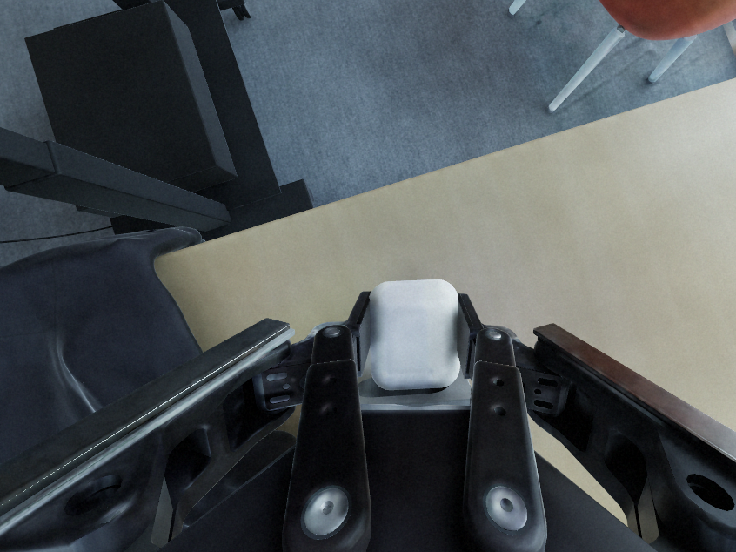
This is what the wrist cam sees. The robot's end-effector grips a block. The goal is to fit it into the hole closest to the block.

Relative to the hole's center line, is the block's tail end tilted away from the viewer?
no
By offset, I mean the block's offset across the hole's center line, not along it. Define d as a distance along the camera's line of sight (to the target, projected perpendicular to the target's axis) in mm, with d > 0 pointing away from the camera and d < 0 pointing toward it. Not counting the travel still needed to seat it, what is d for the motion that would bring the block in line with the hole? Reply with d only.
6
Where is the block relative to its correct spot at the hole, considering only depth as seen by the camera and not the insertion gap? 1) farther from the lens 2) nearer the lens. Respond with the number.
2
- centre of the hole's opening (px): (402, 384)
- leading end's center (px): (416, 385)
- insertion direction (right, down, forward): [0.05, 1.00, -0.06]
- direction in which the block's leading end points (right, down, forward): [0.03, 1.00, 0.09]
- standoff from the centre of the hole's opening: 1 mm
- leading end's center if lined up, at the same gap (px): (402, 381)
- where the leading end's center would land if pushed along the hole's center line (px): (416, 387)
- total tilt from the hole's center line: 9°
